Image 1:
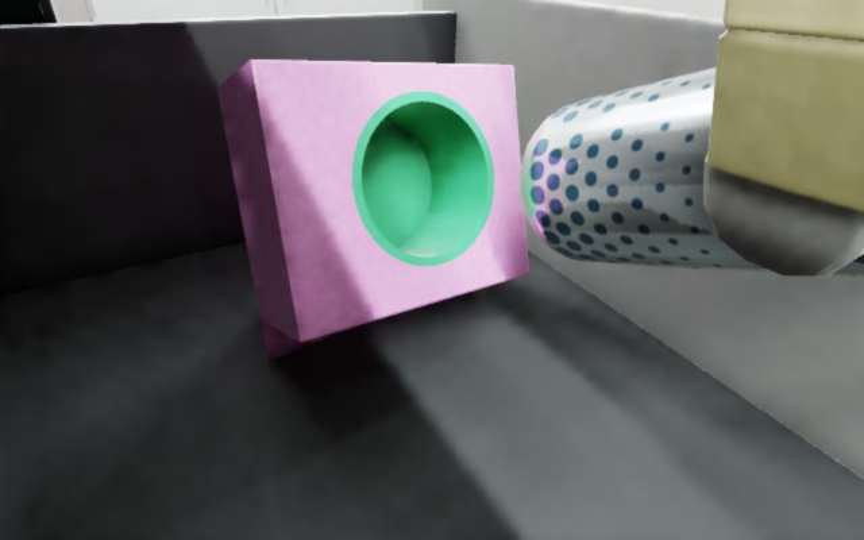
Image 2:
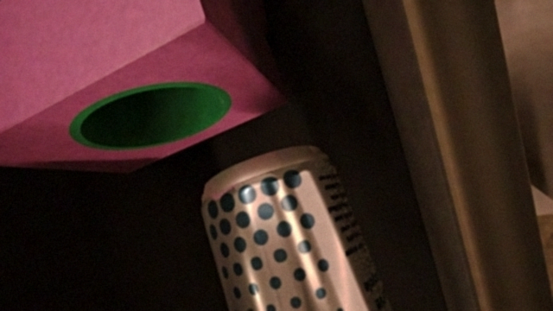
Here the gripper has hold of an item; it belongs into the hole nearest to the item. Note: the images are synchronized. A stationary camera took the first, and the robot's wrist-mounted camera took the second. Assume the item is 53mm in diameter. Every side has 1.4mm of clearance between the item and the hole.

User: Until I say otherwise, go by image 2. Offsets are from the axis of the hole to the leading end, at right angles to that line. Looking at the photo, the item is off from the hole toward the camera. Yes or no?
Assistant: Yes
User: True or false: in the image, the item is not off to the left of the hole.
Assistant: True
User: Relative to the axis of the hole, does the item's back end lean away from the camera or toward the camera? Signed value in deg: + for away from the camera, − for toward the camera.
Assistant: -1
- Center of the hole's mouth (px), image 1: [430, 180]
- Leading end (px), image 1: [565, 184]
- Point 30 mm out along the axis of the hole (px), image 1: [484, 176]
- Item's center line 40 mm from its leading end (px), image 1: [675, 175]
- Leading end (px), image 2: [262, 168]
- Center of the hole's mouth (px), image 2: [158, 121]
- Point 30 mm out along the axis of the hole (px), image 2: [177, 190]
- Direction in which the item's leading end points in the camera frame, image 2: [-0.32, -0.92, 0.21]
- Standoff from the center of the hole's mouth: 33.1 mm
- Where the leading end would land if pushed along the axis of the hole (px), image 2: [236, 91]
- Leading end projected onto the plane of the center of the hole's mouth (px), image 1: [500, 187]
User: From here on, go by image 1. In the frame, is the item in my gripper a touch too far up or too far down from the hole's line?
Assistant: down
